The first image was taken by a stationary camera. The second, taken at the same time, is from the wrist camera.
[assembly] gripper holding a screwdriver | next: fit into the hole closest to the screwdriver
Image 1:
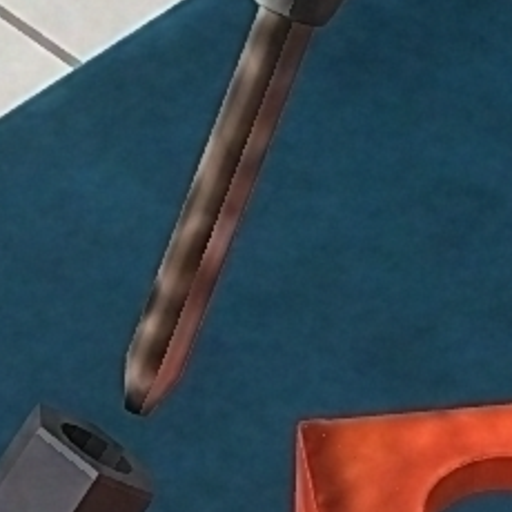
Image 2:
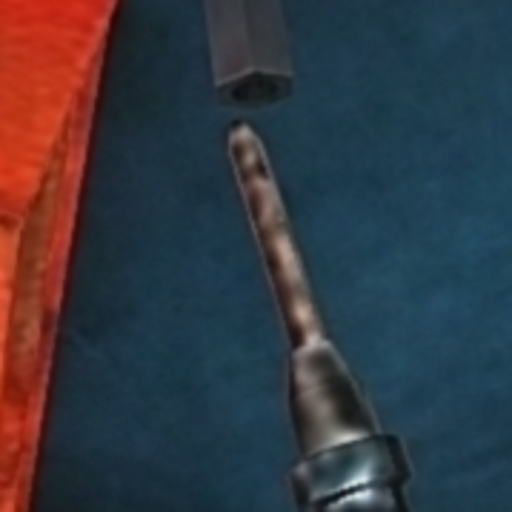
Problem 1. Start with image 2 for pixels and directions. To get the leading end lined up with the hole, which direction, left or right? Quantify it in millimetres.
Right, 3 mm

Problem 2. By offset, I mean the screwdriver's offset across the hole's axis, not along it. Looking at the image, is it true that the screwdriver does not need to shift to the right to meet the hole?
No

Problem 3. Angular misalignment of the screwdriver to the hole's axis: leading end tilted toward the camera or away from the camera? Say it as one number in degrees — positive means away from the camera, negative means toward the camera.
9

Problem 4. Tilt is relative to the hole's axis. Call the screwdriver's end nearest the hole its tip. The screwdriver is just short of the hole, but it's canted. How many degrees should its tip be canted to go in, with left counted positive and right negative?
-9°

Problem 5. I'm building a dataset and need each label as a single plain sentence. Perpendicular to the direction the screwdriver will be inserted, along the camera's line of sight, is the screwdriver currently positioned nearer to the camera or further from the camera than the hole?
It is positioned nearer to the camera.

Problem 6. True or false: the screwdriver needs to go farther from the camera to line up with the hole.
True
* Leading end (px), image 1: [136, 411]
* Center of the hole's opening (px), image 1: [96, 448]
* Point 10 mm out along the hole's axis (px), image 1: [165, 346]
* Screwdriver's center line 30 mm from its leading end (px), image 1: [271, 59]
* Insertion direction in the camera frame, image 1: [-0.54, 0.79, 0.28]
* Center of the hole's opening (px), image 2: [254, 91]
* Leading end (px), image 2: [238, 123]
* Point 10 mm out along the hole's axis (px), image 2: [264, 157]
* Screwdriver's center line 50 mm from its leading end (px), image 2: [349, 473]
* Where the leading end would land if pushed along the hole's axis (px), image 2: [233, 90]
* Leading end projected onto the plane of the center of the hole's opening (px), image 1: [101, 463]

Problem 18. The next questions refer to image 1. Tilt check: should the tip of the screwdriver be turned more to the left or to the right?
left

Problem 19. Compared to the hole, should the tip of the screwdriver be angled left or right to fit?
Left.
